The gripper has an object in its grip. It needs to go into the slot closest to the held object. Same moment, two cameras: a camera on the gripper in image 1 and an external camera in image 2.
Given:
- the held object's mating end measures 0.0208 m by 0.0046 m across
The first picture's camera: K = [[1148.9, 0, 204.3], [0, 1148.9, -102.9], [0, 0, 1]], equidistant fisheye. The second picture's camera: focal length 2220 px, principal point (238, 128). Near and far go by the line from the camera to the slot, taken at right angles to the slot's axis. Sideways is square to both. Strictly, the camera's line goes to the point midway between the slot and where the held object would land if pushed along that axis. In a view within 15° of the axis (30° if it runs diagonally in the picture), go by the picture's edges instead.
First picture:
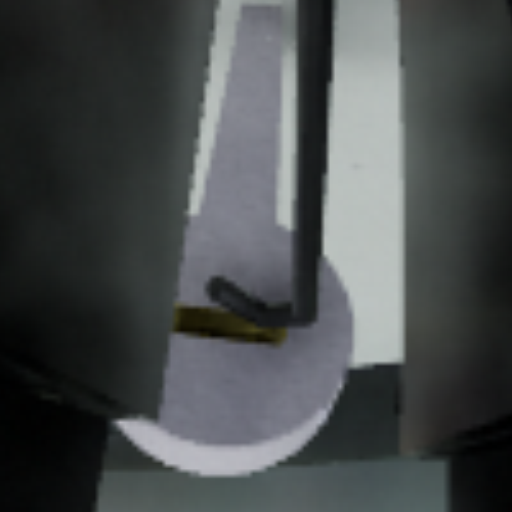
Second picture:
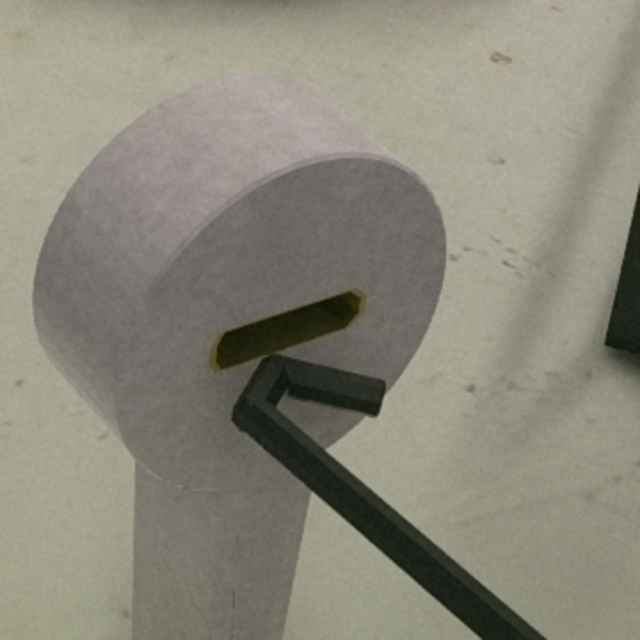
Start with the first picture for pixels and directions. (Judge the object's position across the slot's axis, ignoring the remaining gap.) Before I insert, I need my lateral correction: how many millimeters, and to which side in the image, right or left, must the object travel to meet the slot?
7.2 mm, left
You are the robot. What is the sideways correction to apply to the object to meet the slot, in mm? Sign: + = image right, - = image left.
-7.2 mm
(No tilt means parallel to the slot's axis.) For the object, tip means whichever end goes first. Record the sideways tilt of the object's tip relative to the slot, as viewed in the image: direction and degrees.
Right, 6.0°
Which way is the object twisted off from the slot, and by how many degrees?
Clockwise, 6.4°
